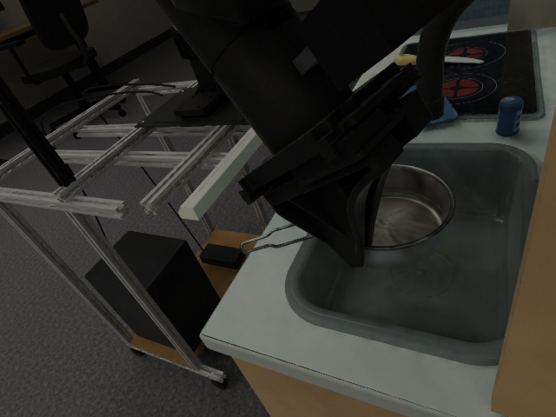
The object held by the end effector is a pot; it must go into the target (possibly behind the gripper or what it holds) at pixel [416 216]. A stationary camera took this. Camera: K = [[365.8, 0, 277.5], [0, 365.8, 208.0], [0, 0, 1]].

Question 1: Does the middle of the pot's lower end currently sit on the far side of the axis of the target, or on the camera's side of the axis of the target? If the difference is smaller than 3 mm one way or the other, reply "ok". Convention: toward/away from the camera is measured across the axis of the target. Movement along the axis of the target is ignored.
Camera's side
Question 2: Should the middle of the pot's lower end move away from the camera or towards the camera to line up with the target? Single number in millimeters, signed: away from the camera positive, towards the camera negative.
33
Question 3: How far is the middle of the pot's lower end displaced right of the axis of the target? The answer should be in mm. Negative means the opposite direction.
-24
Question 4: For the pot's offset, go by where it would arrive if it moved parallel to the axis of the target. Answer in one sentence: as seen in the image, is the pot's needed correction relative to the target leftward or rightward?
Its needed correction is rightward.
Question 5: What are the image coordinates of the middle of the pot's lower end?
(386, 229)
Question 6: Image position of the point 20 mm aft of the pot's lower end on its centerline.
(384, 210)
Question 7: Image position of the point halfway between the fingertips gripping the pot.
(361, 262)
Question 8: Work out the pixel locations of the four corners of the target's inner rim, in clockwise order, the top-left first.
(359, 146), (524, 147), (532, 358), (283, 300)
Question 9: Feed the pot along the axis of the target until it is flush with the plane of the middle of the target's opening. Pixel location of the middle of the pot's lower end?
(388, 243)
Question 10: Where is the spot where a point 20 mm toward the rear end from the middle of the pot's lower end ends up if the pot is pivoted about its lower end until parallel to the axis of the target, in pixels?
(384, 210)
